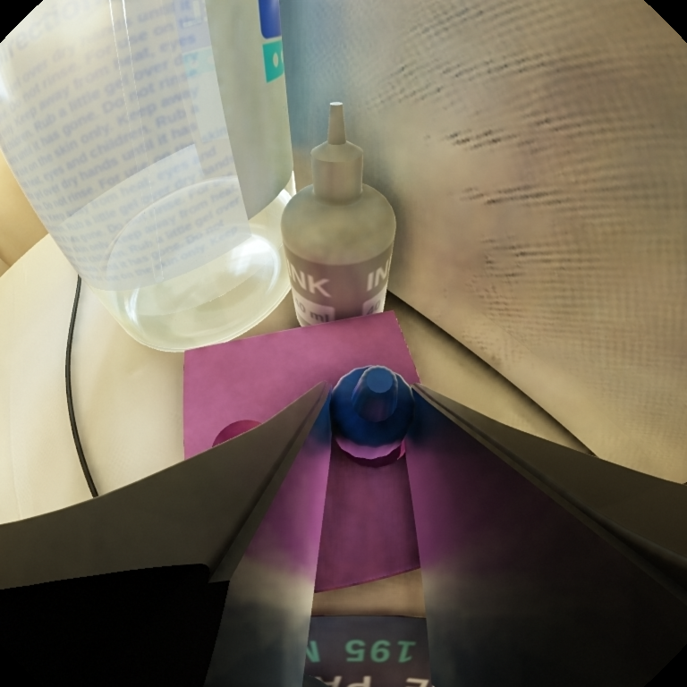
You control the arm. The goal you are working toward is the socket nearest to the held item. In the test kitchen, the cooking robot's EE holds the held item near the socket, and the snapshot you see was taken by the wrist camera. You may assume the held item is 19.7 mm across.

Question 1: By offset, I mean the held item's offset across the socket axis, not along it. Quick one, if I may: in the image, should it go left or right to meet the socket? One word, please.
right
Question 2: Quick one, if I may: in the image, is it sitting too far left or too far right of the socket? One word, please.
left
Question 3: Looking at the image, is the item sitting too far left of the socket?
Yes
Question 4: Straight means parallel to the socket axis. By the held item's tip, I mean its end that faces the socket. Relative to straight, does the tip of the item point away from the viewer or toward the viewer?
away
